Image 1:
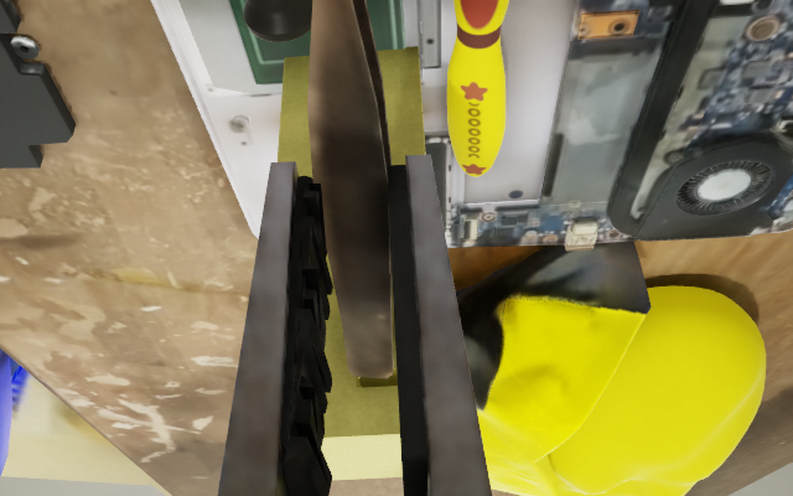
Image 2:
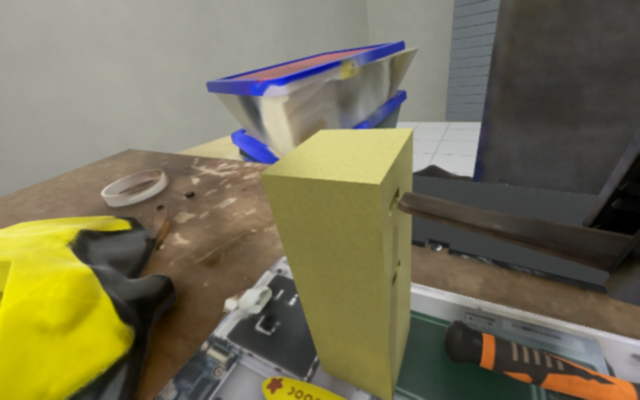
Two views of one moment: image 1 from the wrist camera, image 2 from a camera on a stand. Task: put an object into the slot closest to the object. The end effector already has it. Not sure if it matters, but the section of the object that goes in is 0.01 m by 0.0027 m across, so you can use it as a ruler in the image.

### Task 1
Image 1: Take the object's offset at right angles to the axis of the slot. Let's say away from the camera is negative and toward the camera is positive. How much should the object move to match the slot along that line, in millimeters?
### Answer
+1.0 mm
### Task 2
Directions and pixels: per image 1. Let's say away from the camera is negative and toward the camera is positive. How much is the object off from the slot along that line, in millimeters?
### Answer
-1.0 mm
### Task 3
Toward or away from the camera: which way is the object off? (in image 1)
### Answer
Away from the camera
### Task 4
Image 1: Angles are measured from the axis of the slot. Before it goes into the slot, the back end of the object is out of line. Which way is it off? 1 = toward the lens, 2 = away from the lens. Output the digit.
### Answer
2
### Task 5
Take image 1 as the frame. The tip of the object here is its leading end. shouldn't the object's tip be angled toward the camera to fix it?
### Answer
no
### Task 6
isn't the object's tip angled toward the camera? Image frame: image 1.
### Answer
yes
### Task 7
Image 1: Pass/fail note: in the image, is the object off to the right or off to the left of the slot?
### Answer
Off to the left
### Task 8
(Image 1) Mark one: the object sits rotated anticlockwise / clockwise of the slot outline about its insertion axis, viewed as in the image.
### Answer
clockwise
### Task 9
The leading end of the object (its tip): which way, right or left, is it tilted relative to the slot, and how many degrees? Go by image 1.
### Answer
Left, 4°
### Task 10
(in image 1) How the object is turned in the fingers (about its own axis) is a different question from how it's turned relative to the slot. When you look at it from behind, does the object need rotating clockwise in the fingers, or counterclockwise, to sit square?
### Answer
counterclockwise
